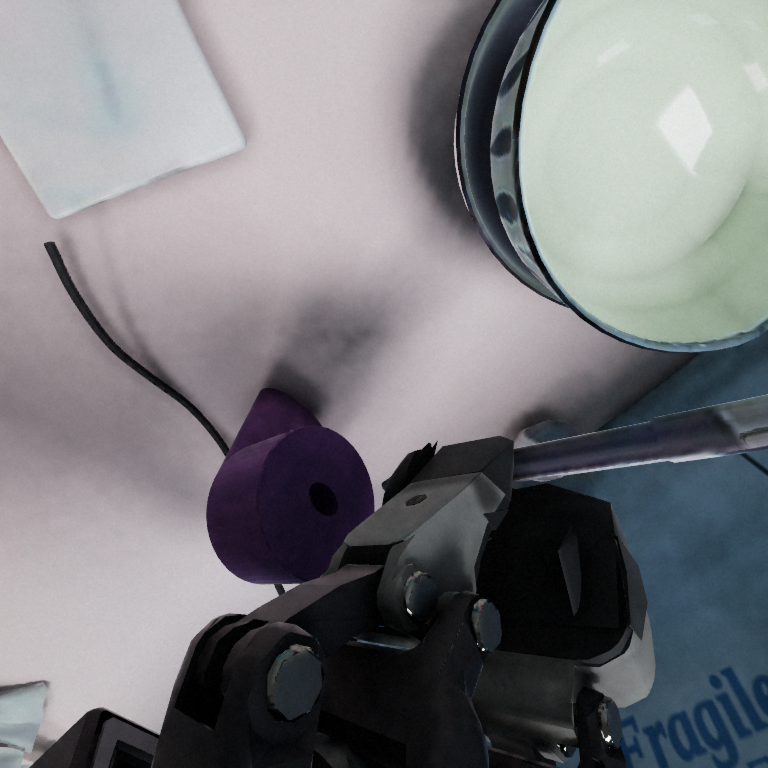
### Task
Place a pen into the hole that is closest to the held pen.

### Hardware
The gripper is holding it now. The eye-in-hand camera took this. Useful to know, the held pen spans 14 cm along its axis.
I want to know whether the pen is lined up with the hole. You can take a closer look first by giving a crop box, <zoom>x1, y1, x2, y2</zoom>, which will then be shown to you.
<zoom>280, 430, 430, 580</zoom>
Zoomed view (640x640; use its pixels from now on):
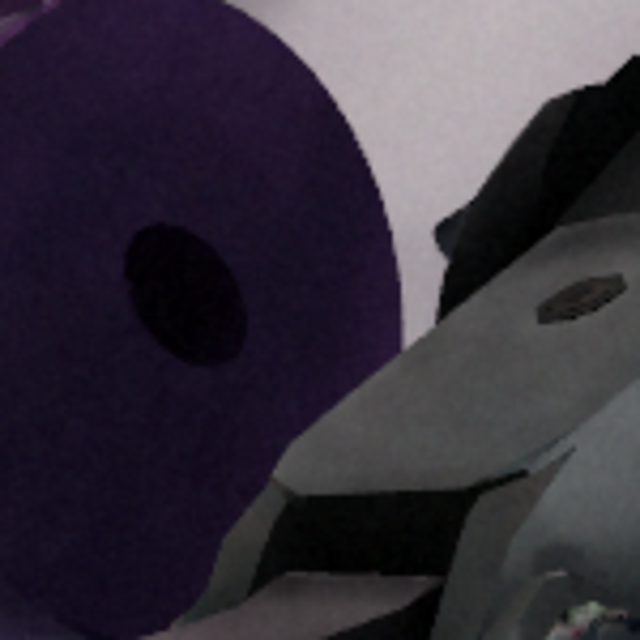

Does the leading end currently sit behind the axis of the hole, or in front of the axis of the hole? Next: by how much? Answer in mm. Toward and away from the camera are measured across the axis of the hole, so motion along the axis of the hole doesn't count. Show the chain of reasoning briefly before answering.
Leading end at (452, 245), hole at (187, 295)
Gap along the axis ≈ 22.0 mm
Pushed straight in, it lands at (265, 282)
Its miss has a component of 79.1 px away from the viewer
Scale that way ≈ 8.61 px/mm
Offset = 79.1 / 8.61 = 9.2 mm
Answer: Behind, 9.2 mm

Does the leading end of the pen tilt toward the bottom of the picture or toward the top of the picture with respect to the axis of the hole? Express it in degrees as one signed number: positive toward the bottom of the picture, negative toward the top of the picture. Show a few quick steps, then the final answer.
Leading end at (452, 245)
10 mm back along its center line: (542, 229)
If it were straight, that would be at (548, 225)
The difference has a component of 2.4 px toward the bottom of the picture
At about 13.26 px/mm, that's 2.4 / 13.26 = 0.2 mm
Its back end leans asin(0.2 / 10) = 1° that way, so its leading end points toward the top of the picture
Answer: -1

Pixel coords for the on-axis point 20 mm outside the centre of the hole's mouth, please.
(357, 261)
